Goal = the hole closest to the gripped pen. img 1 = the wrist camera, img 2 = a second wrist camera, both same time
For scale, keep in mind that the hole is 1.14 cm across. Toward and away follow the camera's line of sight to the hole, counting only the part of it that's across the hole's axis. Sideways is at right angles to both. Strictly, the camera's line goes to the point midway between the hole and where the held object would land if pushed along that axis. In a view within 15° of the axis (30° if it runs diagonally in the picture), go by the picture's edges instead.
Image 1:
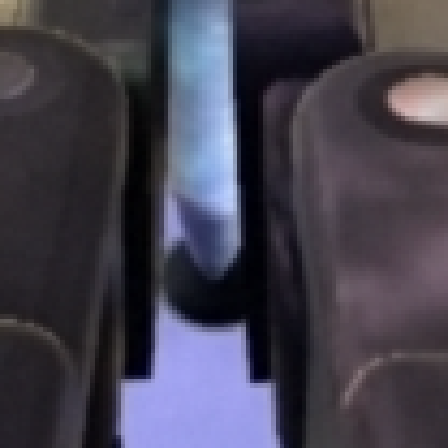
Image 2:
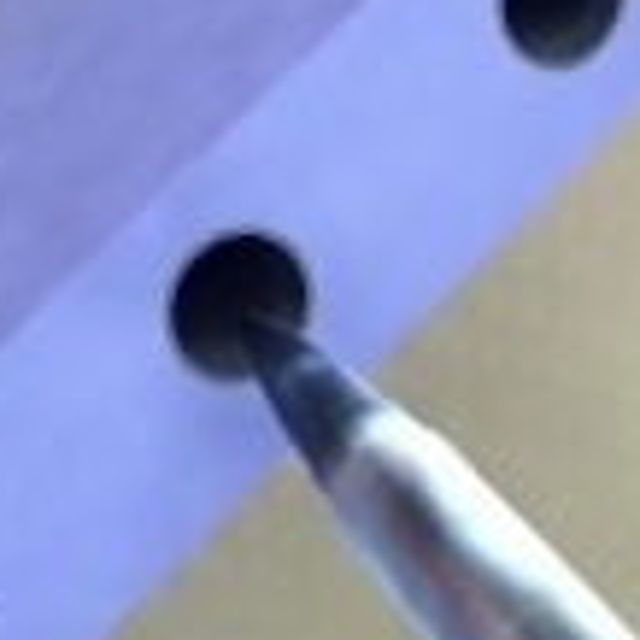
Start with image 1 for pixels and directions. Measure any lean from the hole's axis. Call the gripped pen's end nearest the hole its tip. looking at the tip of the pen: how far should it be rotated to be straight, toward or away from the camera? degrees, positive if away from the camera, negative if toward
-8°
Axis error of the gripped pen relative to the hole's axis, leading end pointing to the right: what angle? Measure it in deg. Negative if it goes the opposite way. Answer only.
1
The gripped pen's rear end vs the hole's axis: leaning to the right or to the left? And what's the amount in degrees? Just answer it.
1 deg left
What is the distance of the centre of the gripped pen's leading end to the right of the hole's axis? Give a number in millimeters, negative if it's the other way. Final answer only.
-0.3
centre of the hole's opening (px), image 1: (216, 278)
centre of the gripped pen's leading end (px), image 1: (214, 277)
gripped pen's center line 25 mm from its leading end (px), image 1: (213, 183)
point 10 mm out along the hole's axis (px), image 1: (217, 230)
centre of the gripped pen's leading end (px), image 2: (239, 312)
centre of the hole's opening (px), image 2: (240, 306)
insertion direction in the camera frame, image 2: [-0.50, -0.24, 0.83]
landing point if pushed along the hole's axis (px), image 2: (233, 308)
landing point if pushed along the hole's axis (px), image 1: (214, 282)
